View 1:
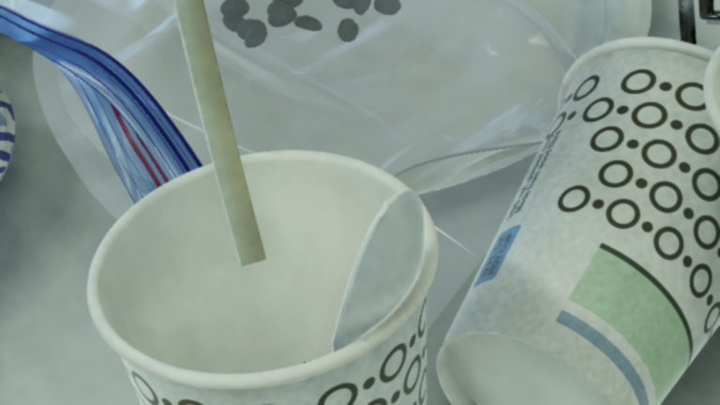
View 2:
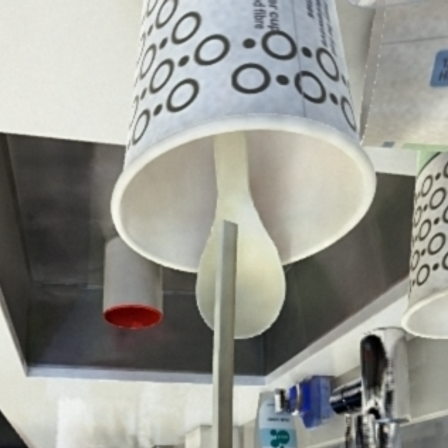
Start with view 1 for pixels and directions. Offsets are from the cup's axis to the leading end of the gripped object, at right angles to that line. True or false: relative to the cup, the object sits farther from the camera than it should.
False
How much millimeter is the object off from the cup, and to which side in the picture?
2 mm to the left
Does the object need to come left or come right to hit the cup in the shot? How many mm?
Right, 2 mm
